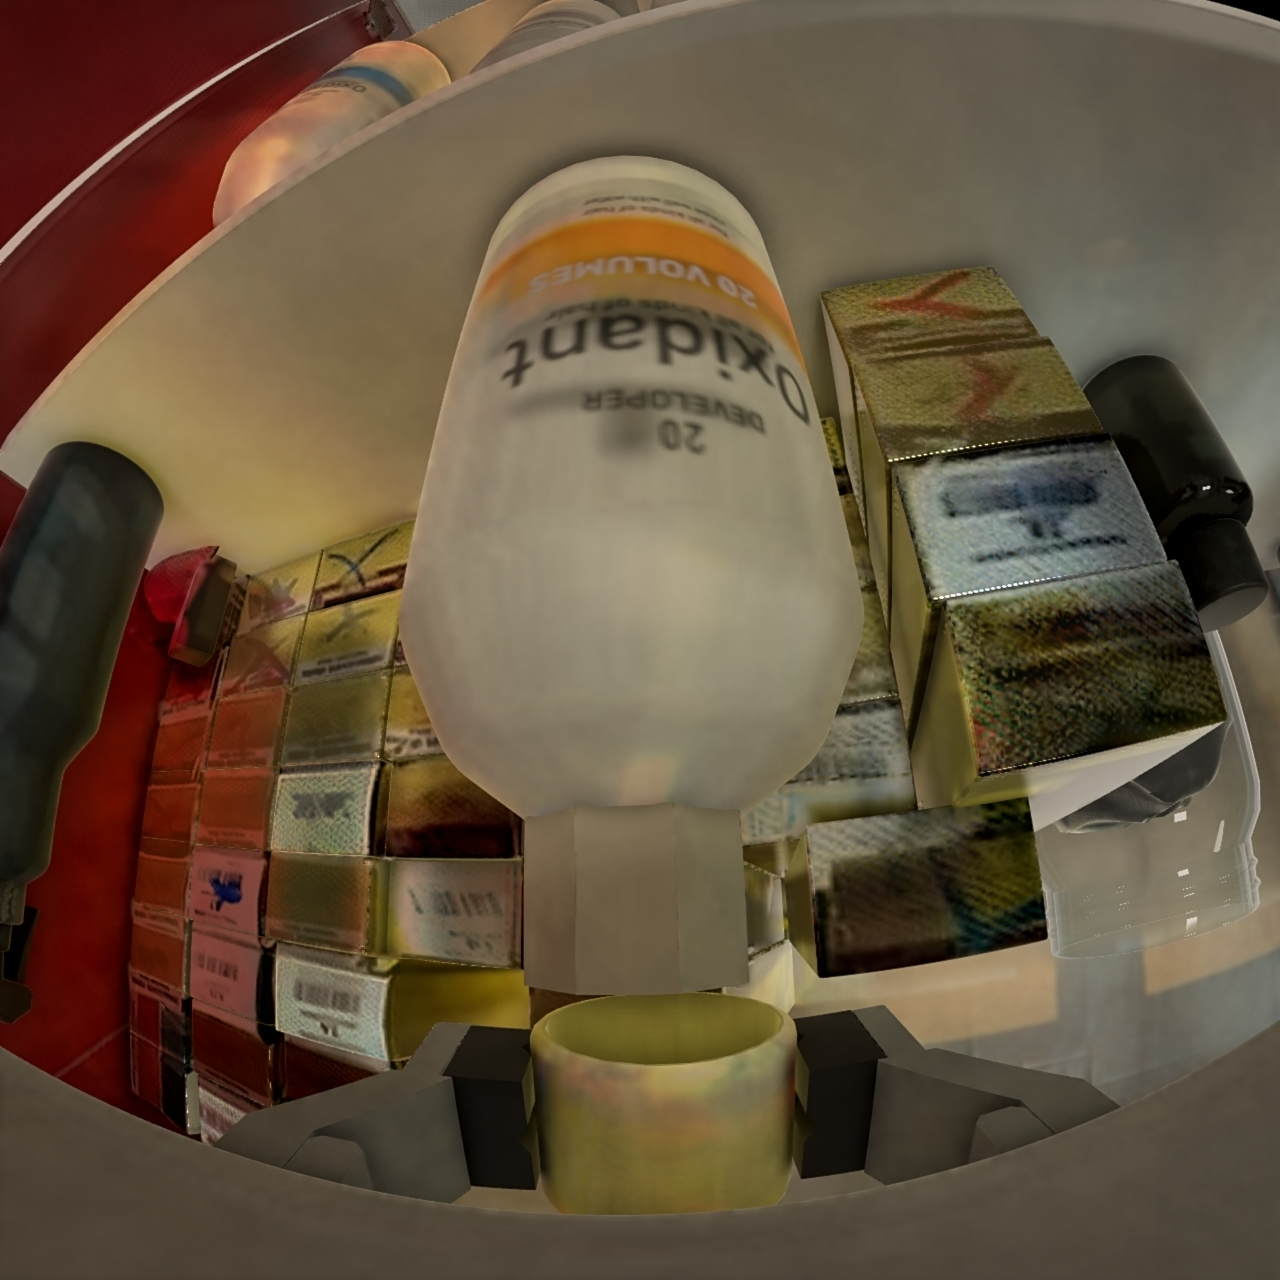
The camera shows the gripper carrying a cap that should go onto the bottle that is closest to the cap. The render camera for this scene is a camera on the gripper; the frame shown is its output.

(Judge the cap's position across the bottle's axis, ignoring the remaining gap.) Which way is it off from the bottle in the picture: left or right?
Right
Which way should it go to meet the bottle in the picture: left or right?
Left
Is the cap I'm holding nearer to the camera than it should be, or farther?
It's farther than it should be.
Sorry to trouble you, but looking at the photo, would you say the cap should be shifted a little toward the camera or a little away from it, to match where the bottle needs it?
toward
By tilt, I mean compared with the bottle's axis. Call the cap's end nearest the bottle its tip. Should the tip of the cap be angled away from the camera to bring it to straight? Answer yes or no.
yes
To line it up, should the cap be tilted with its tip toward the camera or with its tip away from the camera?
Tilt it 9° with its tip away from the camera.
